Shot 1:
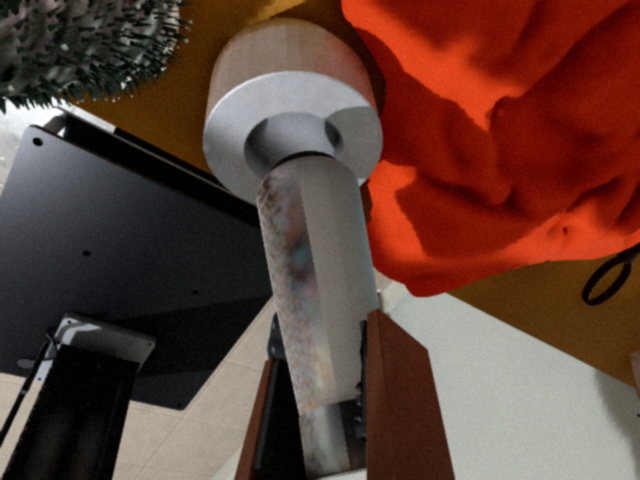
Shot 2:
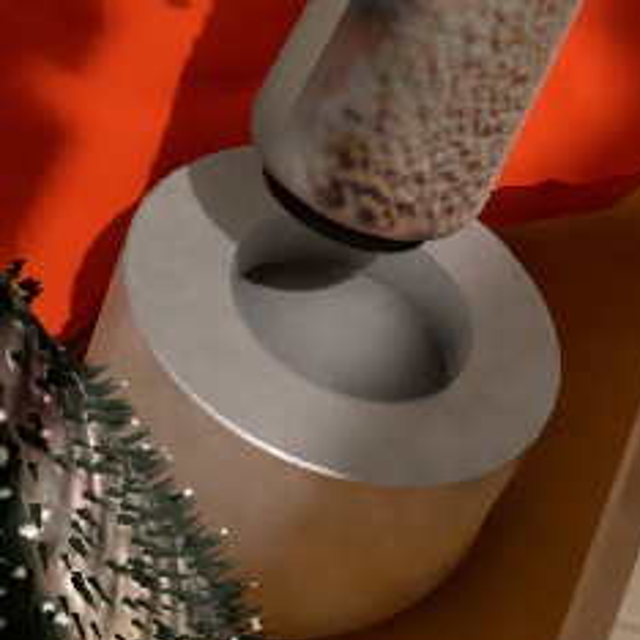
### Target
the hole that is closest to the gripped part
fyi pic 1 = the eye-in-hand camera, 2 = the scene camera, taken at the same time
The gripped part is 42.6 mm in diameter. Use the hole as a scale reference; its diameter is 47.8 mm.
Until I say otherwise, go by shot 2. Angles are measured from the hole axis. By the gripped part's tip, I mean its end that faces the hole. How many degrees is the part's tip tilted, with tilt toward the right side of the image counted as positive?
-2°
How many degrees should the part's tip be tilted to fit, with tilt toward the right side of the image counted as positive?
2°
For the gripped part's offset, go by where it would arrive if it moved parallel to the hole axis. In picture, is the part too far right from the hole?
No
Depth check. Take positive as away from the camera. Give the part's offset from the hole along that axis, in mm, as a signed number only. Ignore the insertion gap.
-1.5
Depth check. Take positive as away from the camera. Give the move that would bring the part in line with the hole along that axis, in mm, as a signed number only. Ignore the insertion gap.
+1.5
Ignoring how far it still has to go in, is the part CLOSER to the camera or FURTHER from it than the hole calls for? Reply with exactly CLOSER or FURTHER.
CLOSER
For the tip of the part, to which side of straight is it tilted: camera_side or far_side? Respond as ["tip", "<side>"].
["tip", "camera_side"]
